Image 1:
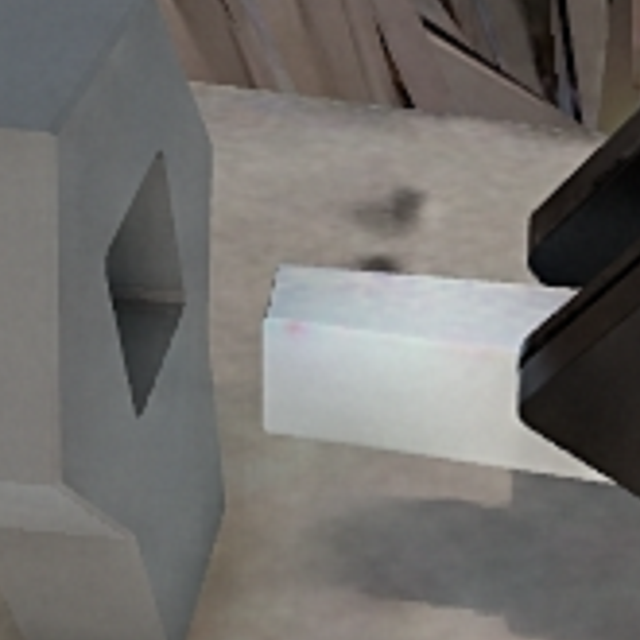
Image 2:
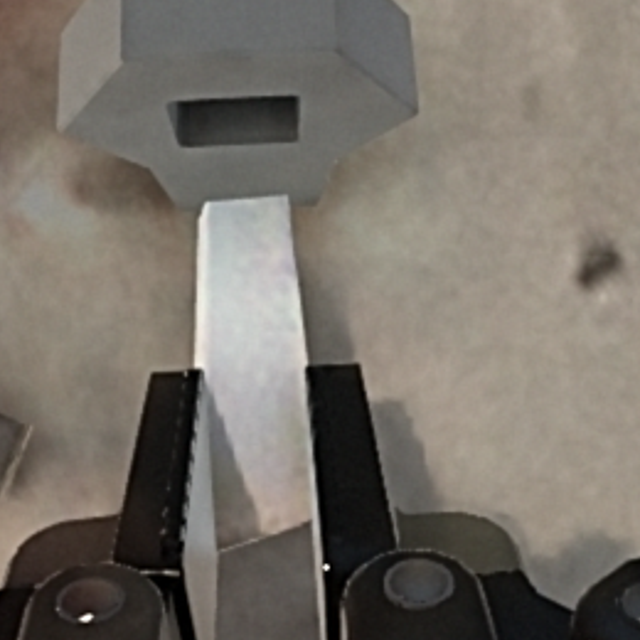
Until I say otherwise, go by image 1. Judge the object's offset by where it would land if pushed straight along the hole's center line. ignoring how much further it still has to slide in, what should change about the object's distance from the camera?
make it closer
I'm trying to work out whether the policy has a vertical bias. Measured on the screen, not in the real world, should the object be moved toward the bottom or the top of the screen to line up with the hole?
Top
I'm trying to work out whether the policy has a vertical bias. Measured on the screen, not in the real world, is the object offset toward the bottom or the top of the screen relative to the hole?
Bottom
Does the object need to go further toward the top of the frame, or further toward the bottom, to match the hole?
Further toward the top
